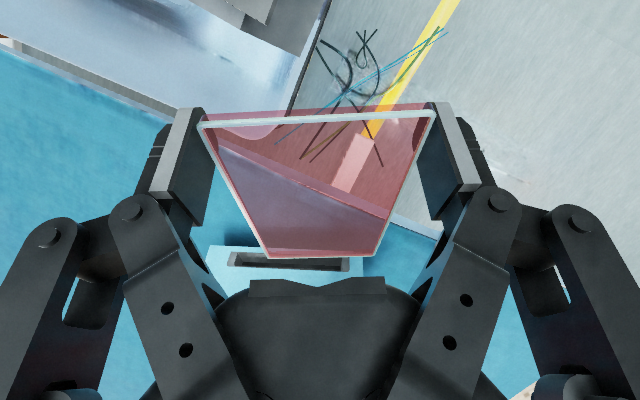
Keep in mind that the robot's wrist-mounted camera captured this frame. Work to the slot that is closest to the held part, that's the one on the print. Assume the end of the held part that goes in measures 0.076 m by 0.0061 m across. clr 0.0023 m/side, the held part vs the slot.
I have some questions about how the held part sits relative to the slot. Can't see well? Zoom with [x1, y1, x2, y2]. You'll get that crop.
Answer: [170, 0, 460, 290]
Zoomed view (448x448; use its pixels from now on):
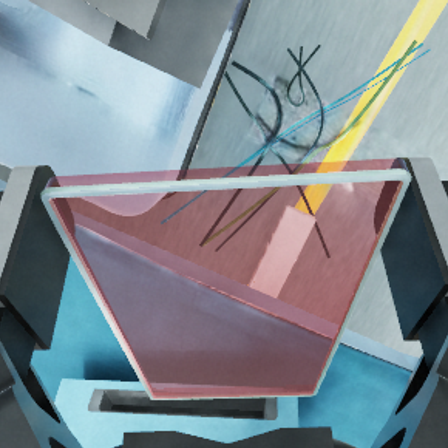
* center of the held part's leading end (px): [233, 393]
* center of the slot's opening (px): [182, 403]
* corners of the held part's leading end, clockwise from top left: [153, 389], [313, 384], [315, 397], [152, 401]
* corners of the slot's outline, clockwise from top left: [103, 390], [265, 397], [265, 418], [98, 410]
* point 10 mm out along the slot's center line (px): [180, 395]
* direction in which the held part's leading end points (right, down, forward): [0.02, 0.55, 0.84]
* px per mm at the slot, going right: 2.1
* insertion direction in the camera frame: [0.00, 0.59, 0.81]
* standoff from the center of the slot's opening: 13.9 mm
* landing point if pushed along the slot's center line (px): [233, 405]
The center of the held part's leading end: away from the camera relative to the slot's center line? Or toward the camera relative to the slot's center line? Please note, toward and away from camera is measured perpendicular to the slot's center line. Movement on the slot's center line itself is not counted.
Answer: toward
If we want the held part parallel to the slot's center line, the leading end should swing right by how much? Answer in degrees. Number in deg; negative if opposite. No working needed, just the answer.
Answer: -1
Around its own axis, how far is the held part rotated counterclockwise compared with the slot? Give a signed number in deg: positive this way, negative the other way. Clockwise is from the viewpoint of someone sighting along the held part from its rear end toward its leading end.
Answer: +4
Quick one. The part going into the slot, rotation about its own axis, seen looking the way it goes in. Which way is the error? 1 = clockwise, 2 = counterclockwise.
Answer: 2
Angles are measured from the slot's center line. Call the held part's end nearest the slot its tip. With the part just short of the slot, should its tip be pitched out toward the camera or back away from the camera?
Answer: Out toward the camera
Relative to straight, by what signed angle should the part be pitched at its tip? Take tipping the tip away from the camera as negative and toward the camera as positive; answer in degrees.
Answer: +3°
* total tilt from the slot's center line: 3°
